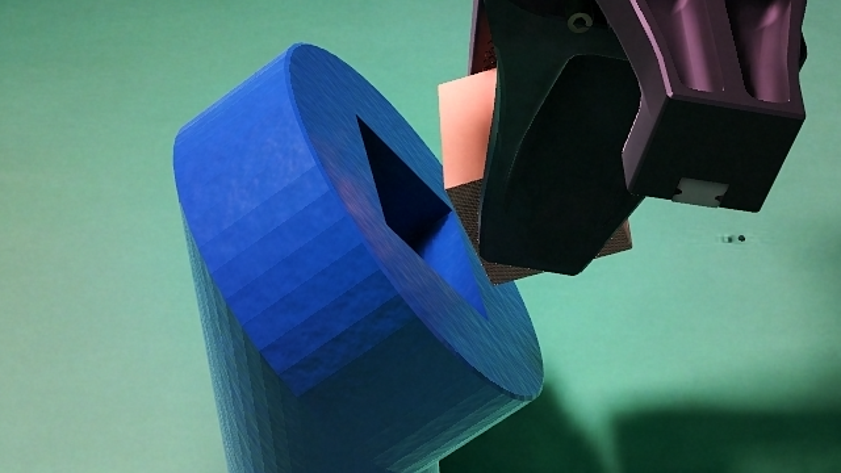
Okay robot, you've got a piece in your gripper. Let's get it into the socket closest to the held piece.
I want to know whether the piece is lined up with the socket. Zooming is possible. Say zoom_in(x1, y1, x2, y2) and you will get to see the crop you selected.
zoom_in(190, 23, 640, 473)
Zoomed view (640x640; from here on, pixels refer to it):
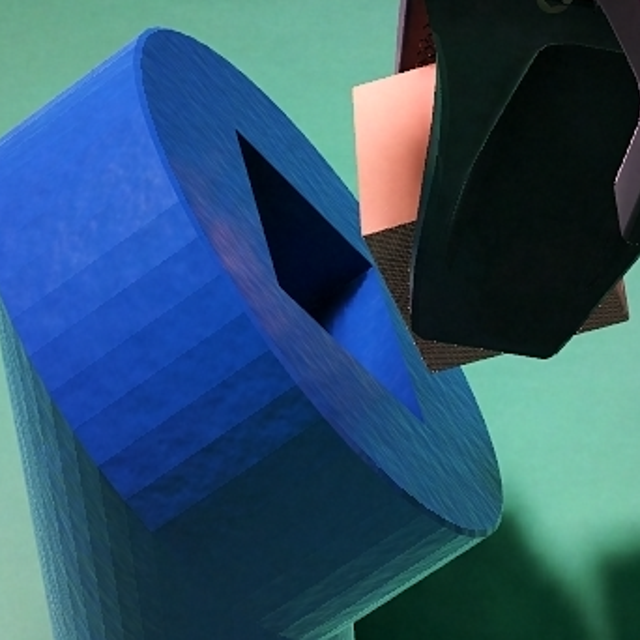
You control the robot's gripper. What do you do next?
Swing the piece's tail end 18 degrees up in the image, pivoting on its leading end. Move the piece 3 mm closer to the camera. Then push it straight in.
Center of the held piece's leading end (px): (390, 230)
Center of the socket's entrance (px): (329, 275)
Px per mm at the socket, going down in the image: 7.0
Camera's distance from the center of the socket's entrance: 35.2 cm
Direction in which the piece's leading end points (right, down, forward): [-0.94, 0.26, 0.22]
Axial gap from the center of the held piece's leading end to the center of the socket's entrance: 10 mm
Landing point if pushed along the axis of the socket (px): (332, 270)
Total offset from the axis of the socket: 3 mm
